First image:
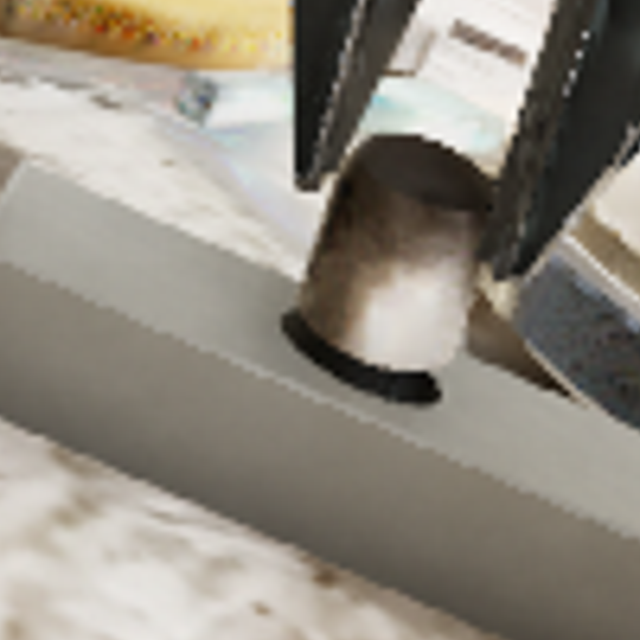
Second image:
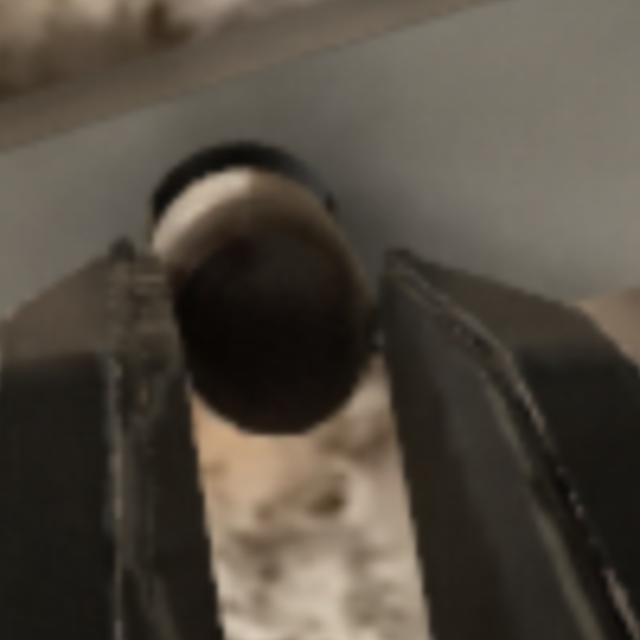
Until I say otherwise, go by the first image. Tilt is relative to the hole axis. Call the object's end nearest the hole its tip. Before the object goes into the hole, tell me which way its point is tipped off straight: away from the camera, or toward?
Away

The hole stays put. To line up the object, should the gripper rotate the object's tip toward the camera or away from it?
Rotate the tip 10° toward the camera.

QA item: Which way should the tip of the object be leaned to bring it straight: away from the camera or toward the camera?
The tip should be leaned 10° toward the camera.

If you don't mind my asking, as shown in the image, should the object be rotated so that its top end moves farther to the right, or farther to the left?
Its top end should move 5° farther to the right.
